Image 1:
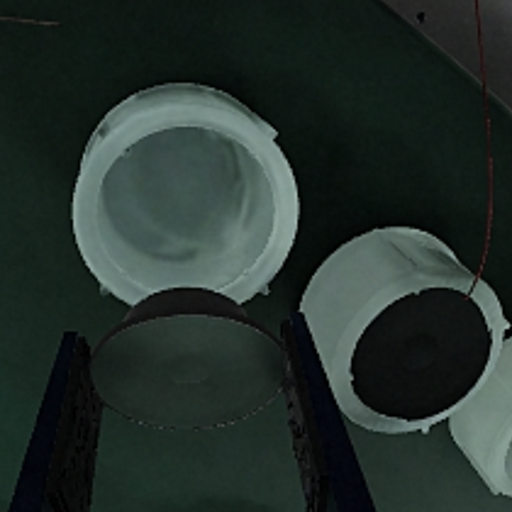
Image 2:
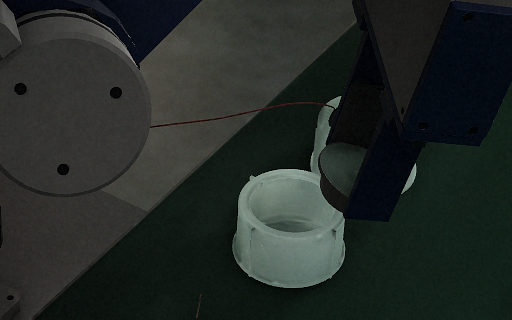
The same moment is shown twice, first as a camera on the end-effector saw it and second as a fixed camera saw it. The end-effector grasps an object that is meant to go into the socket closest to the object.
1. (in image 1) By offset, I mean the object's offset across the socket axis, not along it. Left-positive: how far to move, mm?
-4.4 mm

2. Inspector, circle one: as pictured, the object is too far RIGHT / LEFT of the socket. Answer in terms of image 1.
Left

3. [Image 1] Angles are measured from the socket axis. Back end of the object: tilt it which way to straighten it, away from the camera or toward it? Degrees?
Toward the camera, 21°

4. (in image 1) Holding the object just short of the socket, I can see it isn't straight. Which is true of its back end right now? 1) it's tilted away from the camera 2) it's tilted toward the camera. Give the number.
1

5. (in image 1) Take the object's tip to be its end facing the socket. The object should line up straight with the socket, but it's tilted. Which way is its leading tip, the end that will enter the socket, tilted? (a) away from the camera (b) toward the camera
b

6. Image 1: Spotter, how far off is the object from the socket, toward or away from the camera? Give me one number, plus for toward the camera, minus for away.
-30.0 mm

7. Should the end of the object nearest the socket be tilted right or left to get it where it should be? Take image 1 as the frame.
left

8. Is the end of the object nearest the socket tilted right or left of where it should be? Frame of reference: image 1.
right

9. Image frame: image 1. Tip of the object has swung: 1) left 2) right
2
